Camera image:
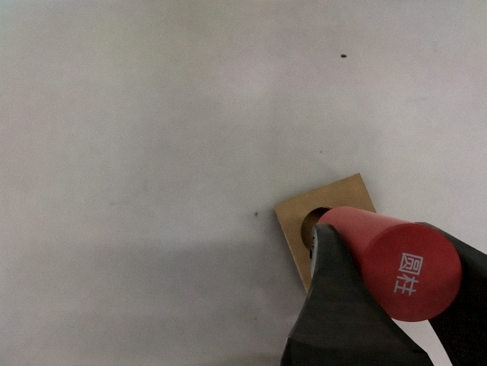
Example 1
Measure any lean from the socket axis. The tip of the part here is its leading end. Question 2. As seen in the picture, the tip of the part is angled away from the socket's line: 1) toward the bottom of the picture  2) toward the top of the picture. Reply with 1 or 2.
2
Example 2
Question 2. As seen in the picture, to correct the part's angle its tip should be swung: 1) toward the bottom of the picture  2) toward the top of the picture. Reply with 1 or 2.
1
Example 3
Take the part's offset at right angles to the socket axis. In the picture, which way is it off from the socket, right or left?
right
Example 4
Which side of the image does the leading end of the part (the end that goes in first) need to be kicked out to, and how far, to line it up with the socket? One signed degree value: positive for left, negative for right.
-4°
